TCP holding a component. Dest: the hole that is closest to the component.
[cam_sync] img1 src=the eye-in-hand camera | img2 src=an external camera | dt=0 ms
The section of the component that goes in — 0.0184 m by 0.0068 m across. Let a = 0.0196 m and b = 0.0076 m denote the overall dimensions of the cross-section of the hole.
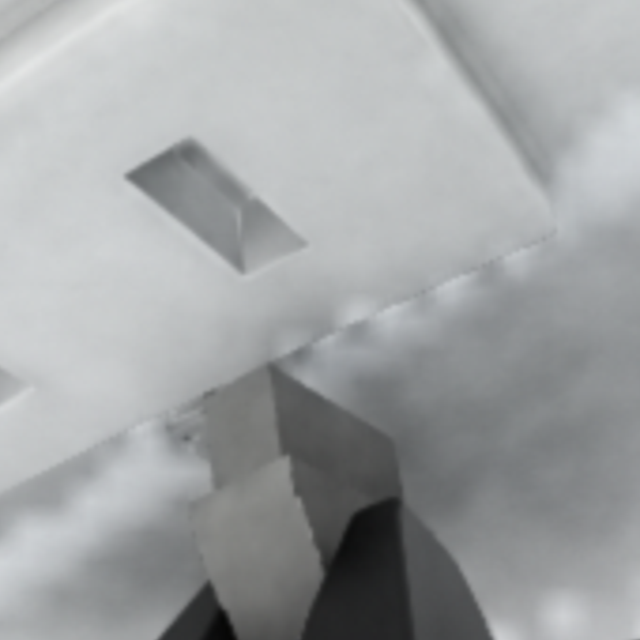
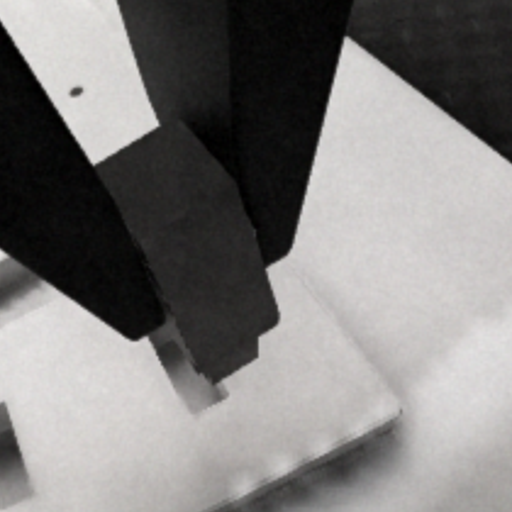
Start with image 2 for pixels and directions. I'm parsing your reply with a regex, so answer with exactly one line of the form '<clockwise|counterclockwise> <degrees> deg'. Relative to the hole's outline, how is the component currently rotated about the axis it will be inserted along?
counterclockwise 5 deg
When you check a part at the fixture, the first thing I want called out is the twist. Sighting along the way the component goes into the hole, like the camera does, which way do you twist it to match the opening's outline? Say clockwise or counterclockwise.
clockwise
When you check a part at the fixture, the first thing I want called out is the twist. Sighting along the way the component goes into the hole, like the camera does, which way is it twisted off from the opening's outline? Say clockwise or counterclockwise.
counterclockwise
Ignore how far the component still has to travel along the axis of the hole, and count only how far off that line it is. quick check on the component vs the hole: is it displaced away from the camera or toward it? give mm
toward the camera, 4.8 mm
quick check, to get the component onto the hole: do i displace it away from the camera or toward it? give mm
away from the camera, 4.8 mm
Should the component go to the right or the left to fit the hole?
It should go to the left.
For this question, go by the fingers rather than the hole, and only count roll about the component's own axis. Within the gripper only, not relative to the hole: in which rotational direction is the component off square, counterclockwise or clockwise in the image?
Counterclockwise
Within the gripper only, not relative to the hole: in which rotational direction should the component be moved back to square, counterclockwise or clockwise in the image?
Clockwise
